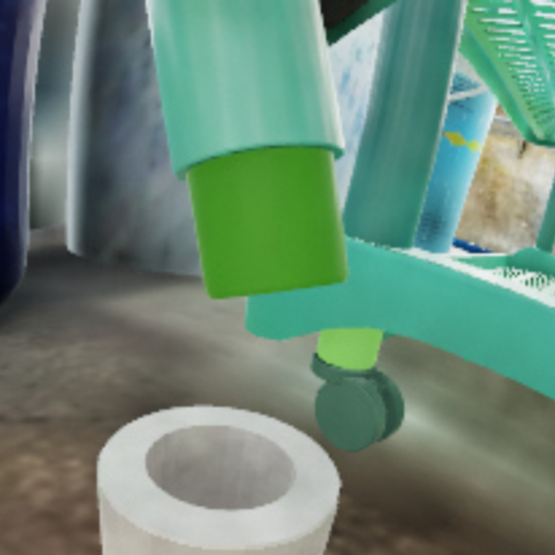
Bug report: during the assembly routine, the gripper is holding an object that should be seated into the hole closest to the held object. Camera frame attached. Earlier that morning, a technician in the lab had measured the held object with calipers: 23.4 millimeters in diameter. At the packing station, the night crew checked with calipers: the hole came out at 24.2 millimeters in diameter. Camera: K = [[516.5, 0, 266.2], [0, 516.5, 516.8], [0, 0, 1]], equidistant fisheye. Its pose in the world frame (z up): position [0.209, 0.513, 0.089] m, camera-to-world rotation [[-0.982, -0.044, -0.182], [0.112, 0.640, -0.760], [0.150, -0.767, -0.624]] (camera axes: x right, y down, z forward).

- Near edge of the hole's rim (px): (212, 509)
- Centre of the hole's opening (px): (220, 462)
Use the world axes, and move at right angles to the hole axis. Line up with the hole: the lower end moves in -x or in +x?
+x
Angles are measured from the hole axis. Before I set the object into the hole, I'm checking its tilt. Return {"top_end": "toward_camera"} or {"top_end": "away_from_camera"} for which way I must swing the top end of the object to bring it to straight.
{"top_end": "toward_camera"}
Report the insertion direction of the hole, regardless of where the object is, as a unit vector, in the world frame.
[0.00, 0.00, -1.00]
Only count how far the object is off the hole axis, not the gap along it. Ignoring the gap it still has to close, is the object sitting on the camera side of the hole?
No
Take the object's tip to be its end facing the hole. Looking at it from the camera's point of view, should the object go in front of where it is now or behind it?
front
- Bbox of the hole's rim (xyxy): [144, 424, 296, 510]
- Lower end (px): (278, 288)
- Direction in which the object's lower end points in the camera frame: [0.14, 0.87, 0.47]
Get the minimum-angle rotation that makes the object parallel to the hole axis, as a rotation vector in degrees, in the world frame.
[-13, -15, 0]
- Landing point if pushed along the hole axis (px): (250, 456)
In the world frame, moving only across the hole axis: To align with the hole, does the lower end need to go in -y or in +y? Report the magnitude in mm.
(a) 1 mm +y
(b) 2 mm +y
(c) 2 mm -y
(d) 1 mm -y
b
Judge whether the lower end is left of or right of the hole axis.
Right
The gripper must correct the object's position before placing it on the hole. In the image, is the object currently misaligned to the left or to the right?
To the right
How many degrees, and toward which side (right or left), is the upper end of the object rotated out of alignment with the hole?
17° to the left
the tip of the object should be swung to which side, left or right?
left
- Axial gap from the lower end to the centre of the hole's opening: 28 mm
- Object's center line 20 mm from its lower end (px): (257, 151)
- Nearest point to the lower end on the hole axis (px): (243, 288)
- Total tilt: 20°
